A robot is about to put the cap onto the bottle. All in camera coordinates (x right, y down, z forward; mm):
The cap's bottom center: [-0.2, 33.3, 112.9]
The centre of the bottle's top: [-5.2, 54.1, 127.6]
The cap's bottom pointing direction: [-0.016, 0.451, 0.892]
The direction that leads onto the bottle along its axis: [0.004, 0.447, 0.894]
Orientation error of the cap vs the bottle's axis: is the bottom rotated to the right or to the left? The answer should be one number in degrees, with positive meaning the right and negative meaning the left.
-1
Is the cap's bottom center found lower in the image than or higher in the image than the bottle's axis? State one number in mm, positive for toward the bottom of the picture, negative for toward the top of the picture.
-12.0
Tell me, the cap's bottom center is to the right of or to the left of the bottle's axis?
Right
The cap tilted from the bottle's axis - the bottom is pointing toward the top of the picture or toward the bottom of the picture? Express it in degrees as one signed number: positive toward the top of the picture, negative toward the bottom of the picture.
0
